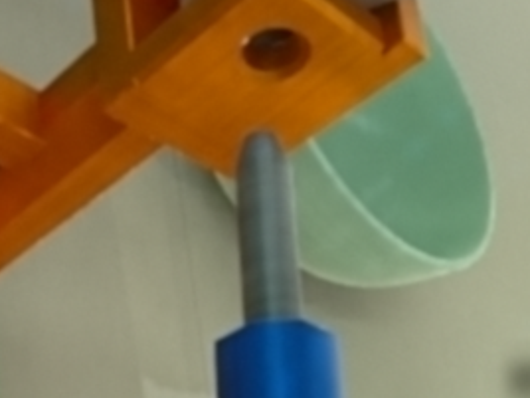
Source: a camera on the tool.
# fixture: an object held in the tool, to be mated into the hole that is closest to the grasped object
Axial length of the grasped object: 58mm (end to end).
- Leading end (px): (260, 139)
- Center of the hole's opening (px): (273, 54)
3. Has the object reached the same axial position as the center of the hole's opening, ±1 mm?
No
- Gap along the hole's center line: 9.0 mm
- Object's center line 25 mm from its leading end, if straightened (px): (289, 353)
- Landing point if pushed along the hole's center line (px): (251, 67)
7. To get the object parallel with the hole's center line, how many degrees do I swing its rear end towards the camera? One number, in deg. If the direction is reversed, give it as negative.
-1
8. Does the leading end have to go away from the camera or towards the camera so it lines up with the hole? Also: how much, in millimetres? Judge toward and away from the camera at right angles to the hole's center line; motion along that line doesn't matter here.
Towards, 1.4 mm
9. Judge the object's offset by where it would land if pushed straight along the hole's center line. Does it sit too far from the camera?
Yes.
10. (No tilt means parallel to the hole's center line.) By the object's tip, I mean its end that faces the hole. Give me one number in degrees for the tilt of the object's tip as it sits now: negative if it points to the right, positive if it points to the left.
-3°
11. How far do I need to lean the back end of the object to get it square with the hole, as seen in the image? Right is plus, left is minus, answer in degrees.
3°
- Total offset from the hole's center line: 2.9 mm
